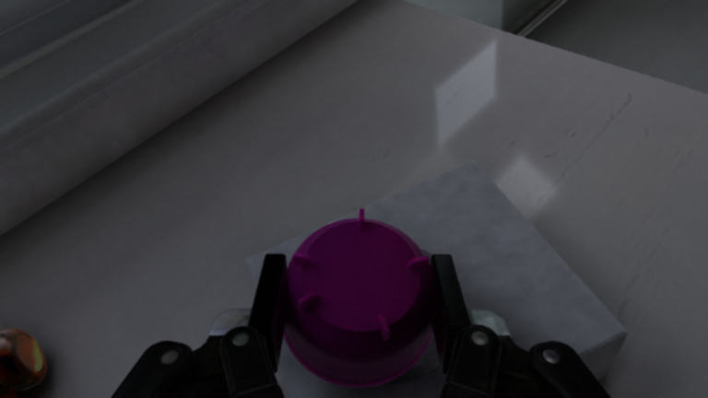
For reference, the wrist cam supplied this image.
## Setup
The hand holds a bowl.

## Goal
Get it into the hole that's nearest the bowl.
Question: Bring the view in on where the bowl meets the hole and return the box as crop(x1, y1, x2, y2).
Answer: crop(180, 28, 550, 398)
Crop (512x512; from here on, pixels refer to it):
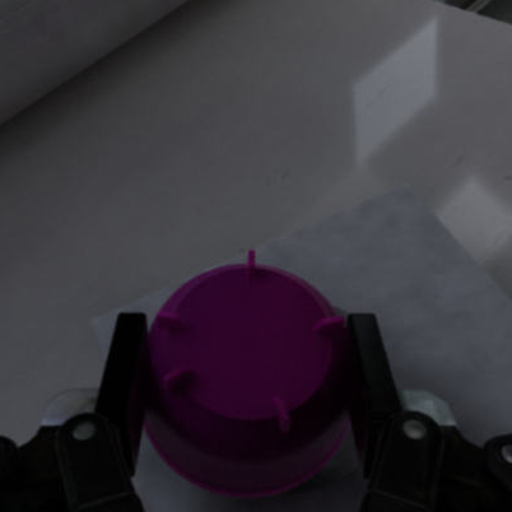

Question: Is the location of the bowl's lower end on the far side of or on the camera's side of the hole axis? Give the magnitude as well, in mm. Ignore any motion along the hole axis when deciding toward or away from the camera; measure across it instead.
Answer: camera's side, 3.9 mm

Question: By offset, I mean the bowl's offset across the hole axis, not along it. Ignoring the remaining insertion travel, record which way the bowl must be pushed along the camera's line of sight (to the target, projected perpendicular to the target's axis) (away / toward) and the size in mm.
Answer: Away, 3.9 mm

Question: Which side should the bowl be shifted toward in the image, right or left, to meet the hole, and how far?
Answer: Right, 10.9 mm

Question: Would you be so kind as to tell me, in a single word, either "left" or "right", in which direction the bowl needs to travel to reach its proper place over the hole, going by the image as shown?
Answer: right

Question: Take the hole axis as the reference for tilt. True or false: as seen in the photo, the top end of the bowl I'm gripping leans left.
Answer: False

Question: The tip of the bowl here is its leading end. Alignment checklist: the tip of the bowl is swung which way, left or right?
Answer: left

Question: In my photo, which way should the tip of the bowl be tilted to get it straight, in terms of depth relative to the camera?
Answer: Toward the camera
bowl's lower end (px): [245, 385]
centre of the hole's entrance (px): [285, 386]
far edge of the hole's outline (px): [258, 304]
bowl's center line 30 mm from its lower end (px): [249, 341]
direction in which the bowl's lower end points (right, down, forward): [-0.03, 0.54, 0.84]
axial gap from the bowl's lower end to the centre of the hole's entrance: 13.6 mm
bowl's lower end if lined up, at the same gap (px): [279, 362]
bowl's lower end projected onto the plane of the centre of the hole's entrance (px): [253, 408]
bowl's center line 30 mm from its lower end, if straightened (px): [224, 325]
